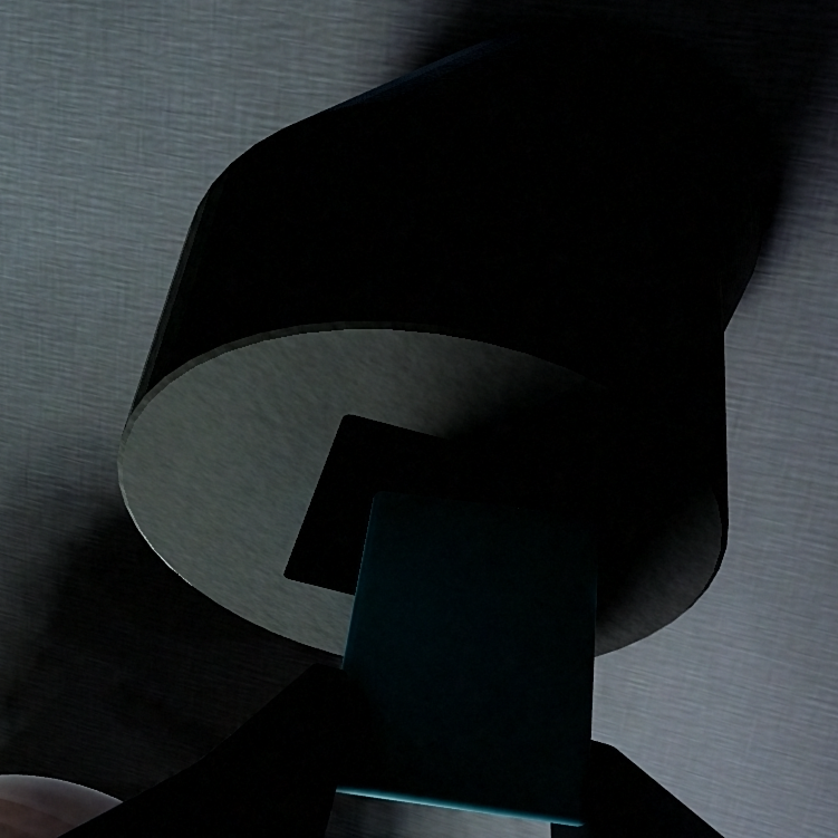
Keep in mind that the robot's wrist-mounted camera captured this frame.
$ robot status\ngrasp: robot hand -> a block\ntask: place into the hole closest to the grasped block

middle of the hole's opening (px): (414, 528)
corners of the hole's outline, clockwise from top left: (344, 412), (570, 472), (472, 624), (282, 577)
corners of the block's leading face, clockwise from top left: (374, 486), (601, 513), (563, 682), (370, 657)
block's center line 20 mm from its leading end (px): (460, 722)
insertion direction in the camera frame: [0.14, -0.77, 0.62]
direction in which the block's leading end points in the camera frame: [0.15, -0.73, 0.67]
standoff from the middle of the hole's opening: 4.3 mm
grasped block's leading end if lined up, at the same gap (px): (410, 556)
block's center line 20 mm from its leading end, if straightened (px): (460, 727)
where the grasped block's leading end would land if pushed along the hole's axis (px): (478, 564)

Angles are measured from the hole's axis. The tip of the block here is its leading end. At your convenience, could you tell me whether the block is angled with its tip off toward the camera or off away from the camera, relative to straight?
Away

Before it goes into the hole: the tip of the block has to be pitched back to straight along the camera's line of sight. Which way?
Toward the lens

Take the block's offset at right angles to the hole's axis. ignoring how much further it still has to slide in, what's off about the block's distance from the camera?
it's too far

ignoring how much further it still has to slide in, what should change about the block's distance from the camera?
make it closer

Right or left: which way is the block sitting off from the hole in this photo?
right

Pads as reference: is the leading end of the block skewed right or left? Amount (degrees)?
1 degree left

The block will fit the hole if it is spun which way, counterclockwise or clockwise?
clockwise

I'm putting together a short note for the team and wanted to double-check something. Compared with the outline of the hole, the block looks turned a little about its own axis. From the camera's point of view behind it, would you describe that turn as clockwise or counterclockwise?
Counterclockwise

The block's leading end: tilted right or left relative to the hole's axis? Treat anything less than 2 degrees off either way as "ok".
ok

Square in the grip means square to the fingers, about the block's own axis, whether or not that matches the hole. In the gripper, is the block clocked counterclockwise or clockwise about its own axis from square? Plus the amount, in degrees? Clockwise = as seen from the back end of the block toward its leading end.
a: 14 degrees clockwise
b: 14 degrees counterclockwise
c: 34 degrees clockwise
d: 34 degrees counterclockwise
b

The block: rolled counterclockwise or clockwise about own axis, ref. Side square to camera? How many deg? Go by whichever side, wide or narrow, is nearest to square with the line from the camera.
0 degrees
